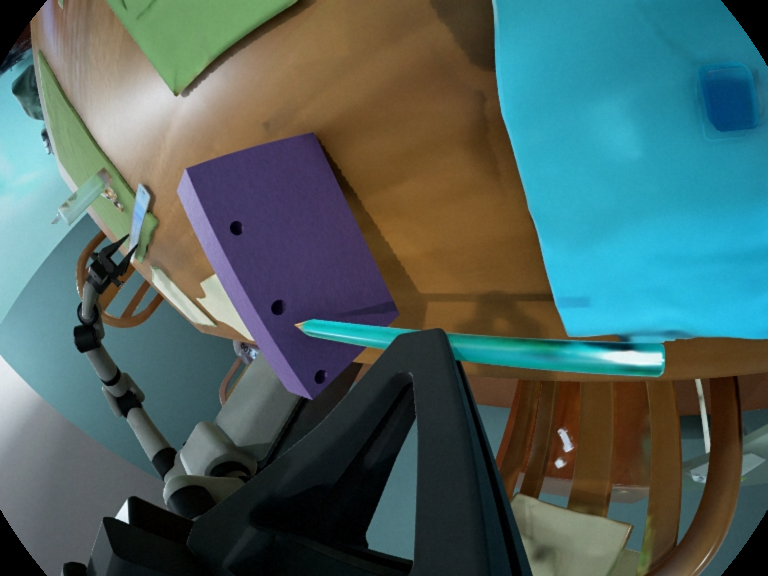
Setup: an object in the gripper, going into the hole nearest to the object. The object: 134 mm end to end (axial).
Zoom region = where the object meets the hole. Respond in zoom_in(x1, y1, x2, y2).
zoom_in(240, 270, 340, 370)
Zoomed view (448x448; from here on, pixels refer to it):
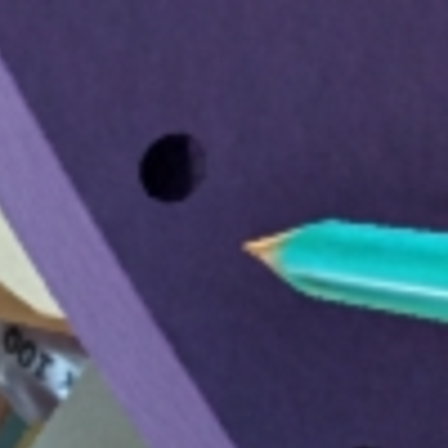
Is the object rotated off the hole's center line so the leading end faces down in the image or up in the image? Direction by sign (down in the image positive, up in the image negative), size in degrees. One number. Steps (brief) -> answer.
Leading end at (246, 246)
20 mm back along its center line: (359, 263)
If it were straight, that would be at (351, 243)
The difference has a component of 20.8 px down in the image
At about 11.13 px/mm, that's 20.8 / 11.13 = 1.9 mm
Its tail end leans asin(1.9 / 20) = 5° that way, so its leading end points up in the image
Answer: -5
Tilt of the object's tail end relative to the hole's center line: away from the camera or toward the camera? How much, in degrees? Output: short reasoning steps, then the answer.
Leading end at (246, 246)
20 mm back along its center line: (359, 263)
If it were straight, that would be at (351, 243)
The difference has a component of 6.2 px away from the camera
At about 9.29 px/mm, that's 6.2 / 9.29 = 0.7 mm
Its tail end leans asin(0.7 / 20) = 2° that way, so its leading end points toward the camera
Answer: Away, 2 degrees
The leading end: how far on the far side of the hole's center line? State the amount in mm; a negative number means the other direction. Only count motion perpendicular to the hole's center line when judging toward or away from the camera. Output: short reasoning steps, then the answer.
Leading end at (246, 246), hole at (173, 167)
Gap along the axis ≈ 9.1 mm
Pushed straight in, it lands at (206, 246)
Its miss has a component of 26.2 px away from the camera
Scale that way ≈ 8.3 px/mm
Offset = 26.2 / 8.3 = 3.2 mm
Answer: +3.2
